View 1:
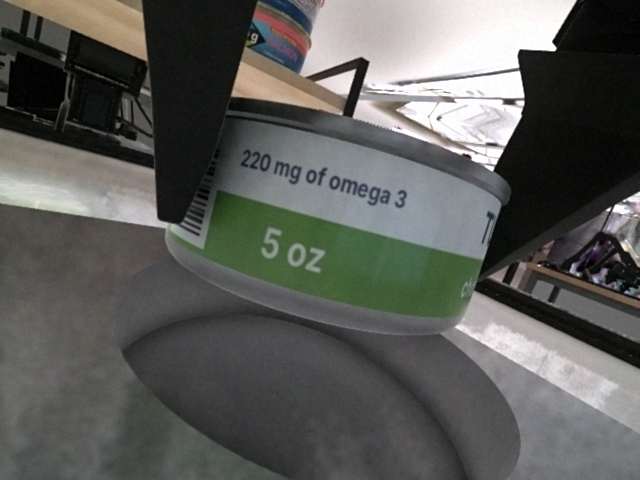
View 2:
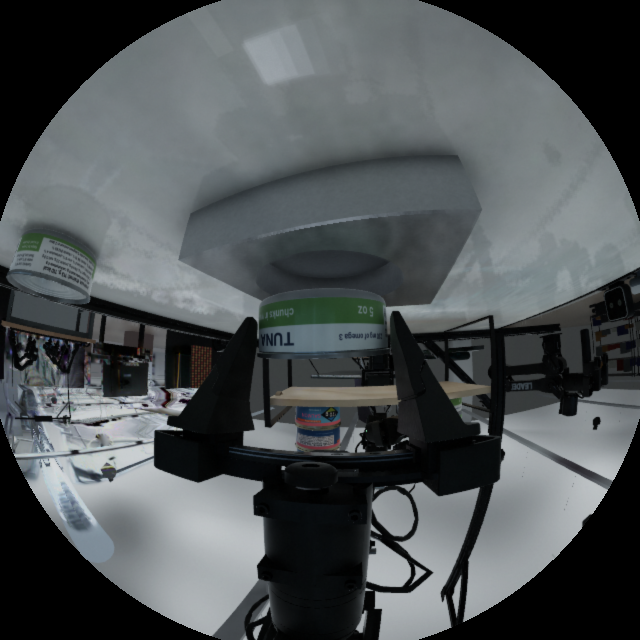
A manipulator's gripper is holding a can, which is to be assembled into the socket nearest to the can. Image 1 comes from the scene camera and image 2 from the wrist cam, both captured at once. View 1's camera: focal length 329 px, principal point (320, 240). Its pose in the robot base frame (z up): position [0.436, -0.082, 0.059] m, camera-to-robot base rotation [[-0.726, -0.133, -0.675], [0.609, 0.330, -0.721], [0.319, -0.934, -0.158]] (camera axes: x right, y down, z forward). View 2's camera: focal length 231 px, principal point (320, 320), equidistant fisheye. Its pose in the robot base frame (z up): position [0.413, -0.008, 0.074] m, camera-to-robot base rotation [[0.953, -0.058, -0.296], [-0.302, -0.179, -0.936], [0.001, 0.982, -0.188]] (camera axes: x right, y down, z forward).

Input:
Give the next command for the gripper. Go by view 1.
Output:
Tilt the can's rear end 4 degrees right and 3 degrees closer to the camera, pivoting on its leading end. Move the can 6.2 mm right and 20.6 mm closer to the camera. Then push it straight in.
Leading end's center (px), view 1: (313, 276)
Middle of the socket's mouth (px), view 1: (322, 323)
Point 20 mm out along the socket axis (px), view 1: (350, 244)
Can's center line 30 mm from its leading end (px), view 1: (340, 177)
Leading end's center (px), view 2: (322, 301)
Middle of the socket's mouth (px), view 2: (329, 284)
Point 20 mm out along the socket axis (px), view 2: (330, 318)
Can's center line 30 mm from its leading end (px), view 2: (323, 347)
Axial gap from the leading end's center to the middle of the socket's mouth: 4.6 mm
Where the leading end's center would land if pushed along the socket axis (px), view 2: (321, 295)
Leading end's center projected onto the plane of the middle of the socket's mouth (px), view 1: (308, 290)
